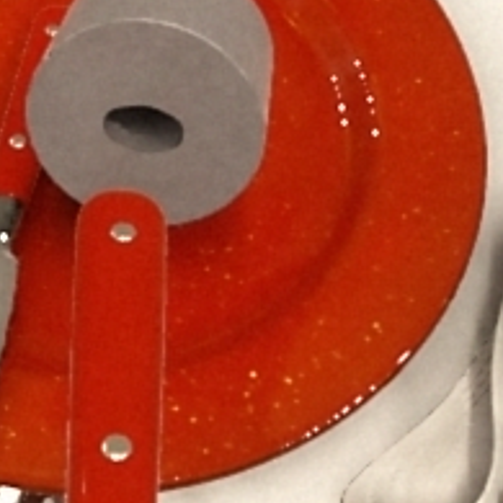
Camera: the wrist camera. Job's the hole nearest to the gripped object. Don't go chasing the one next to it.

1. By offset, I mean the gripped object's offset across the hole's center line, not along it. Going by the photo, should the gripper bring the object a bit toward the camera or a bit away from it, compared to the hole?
A bit away from the camera, 4.5 mm.
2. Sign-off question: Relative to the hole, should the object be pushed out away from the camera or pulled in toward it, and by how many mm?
Out away from the camera, 4.5 mm
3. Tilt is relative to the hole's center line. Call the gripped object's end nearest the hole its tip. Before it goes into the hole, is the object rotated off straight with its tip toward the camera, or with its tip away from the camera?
It's rotated with its tip toward the camera.
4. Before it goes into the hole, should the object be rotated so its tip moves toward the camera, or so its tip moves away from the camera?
It should be rotated so its tip moves away from the camera.
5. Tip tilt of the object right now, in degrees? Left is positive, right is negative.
+10.3°
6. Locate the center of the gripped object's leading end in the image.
(122, 196)
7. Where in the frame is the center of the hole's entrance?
(143, 129)
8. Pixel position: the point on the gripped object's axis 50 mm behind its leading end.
(115, 382)
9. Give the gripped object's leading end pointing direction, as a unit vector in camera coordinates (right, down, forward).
[0.06, -0.76, 0.65]
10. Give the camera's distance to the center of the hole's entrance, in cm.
23.7 cm
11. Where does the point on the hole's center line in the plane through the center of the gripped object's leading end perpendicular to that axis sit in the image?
(117, 211)
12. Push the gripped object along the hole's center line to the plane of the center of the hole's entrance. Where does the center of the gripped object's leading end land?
(147, 114)
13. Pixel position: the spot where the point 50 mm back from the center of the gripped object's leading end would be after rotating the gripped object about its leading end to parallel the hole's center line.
(71, 358)
